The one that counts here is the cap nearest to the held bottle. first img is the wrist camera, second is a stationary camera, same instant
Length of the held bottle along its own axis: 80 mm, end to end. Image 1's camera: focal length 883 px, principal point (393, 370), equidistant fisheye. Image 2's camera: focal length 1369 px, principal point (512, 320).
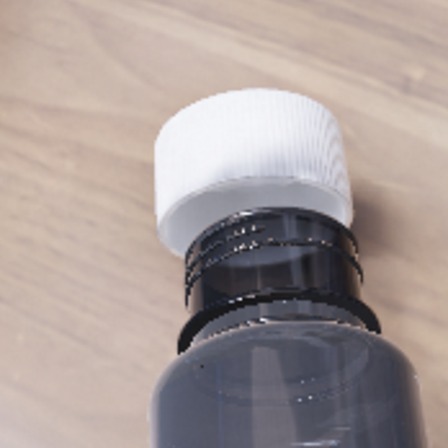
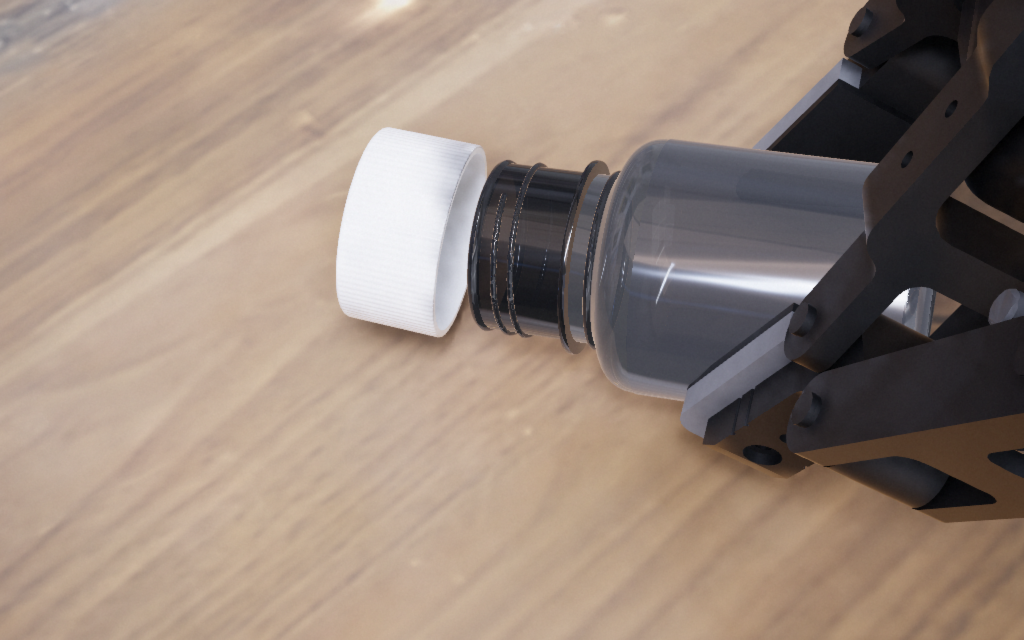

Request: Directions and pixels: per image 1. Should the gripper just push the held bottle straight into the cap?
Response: No. Tilt the held bottle's tail end 8.1 degrees further from the camera, pivoting on its leading end. Shift the held bottle 2.4 mm to the left and 2.1 mm nearer to the camera. Then slide it straight in.
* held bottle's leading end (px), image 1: (271, 256)
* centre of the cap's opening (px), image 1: (255, 225)
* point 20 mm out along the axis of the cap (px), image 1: (265, 326)
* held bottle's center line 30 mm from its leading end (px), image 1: (285, 404)
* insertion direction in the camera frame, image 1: [-0.15, -0.94, 0.30]
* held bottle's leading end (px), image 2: (493, 245)
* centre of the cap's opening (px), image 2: (460, 241)
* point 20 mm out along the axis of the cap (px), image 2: (564, 263)
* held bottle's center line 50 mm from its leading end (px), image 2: (758, 280)
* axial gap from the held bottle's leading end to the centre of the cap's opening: 5.6 mm
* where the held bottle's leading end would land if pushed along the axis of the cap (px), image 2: (464, 239)
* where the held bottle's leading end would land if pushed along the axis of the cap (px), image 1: (269, 229)
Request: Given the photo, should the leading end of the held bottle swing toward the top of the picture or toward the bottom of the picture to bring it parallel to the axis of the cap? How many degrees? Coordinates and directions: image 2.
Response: up, 4.2 degrees
